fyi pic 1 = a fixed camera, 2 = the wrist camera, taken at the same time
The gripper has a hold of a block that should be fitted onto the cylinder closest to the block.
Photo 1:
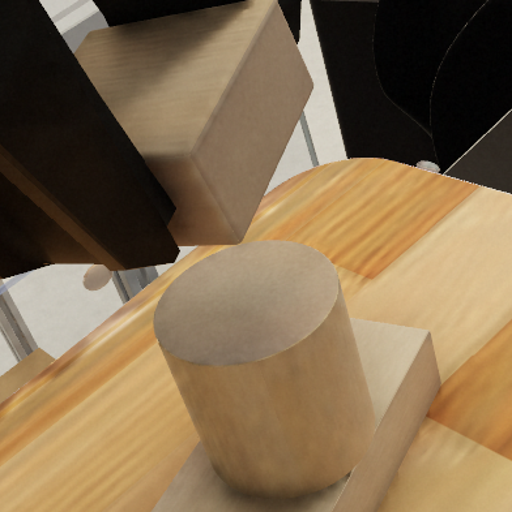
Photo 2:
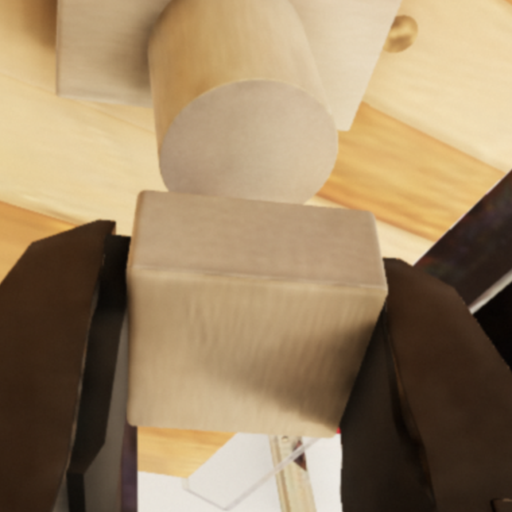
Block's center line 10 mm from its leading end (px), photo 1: [147, 111]
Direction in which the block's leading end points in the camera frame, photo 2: [-0.01, -0.75, 0.66]
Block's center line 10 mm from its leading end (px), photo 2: [244, 339]
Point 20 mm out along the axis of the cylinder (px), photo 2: [268, 248]
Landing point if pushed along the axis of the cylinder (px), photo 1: [234, 318]
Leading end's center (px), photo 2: [244, 286]
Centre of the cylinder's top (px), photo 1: [243, 298]
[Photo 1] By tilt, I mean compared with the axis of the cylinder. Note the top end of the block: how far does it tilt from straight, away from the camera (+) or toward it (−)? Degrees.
-4.1°
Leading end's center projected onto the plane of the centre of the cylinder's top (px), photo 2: [221, 161]
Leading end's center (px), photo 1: [180, 169]
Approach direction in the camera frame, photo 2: [-0.14, -0.80, 0.59]
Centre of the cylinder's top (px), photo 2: [249, 159]
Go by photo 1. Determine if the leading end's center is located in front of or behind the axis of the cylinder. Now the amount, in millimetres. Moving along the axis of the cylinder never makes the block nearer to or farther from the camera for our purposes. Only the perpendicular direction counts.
3.9 mm in front
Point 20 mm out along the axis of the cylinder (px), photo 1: [206, 191]
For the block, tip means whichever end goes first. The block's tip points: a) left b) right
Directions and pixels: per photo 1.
b
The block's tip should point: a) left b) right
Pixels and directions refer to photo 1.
a
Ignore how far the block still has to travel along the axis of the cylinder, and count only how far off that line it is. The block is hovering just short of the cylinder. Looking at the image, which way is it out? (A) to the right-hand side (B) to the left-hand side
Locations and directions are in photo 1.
B
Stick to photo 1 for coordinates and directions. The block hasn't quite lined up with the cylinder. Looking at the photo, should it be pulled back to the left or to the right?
It should be pulled back to the right.
